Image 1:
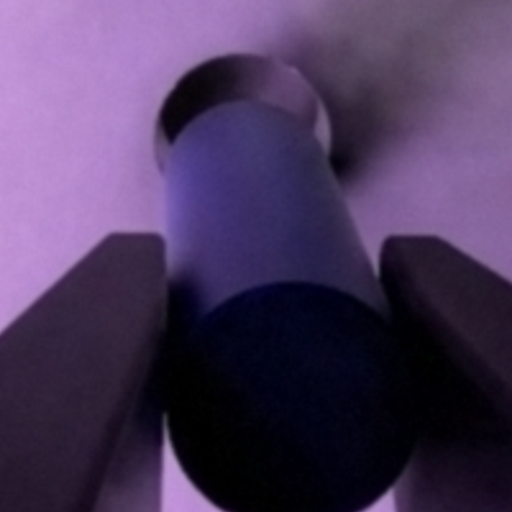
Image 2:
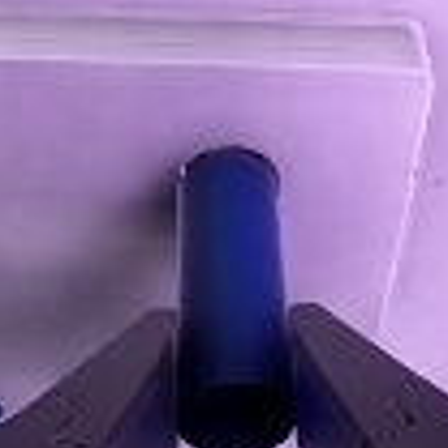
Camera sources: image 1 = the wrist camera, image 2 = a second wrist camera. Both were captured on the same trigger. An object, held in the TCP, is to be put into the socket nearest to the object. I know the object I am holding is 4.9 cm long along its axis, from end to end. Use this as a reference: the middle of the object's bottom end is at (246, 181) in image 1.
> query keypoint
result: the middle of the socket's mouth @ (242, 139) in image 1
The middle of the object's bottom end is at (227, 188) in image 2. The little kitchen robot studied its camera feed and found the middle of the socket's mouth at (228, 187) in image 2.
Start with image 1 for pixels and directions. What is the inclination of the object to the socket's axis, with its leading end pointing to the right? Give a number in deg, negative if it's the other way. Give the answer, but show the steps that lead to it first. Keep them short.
Leading end at (246, 181)
30 mm back along its center line: (269, 294)
If it were straight, that would be at (260, 296)
The difference has a component of 8.5 px to the right
At about 13.51 px/mm, that's 8.5 / 13.51 = 0.6 mm
Its rear end leans asin(0.6 / 30) = 1° that way, so its leading end points to the left
So: -1

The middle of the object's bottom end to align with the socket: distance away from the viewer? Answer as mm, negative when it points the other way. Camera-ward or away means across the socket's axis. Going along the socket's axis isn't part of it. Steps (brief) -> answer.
Image 1: leading end at (246, 181), socket at (242, 139)
Image 2: leading end at (227, 188), socket at (228, 187)
Let g be the gap along the axis, d the offset away from image 1's camera, and s the offset to the right in image 1
s ≈ -0.1 mm
In image 1 it looks 3.9 mm out along the axis: 0.25 g + 0.97 d = 3.9
In image 2 it looks 0.0 mm out along the axis: 0.63 g - 0.77 d + 0.1 s = 0.0
Solving: g = 3.7 mm, d = 3.1 mm
So: -3.1

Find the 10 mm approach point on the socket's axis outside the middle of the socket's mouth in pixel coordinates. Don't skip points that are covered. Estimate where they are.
(246, 168)

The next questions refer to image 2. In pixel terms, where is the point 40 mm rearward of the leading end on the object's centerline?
(235, 374)

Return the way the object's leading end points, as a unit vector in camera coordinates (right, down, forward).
[0.03, -0.55, 0.83]

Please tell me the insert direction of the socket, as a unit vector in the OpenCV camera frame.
[0.02, -0.55, 0.84]

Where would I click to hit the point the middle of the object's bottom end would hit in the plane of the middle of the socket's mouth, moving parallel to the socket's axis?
(226, 173)

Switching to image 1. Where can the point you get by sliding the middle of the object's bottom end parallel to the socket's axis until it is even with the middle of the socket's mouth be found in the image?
(245, 170)
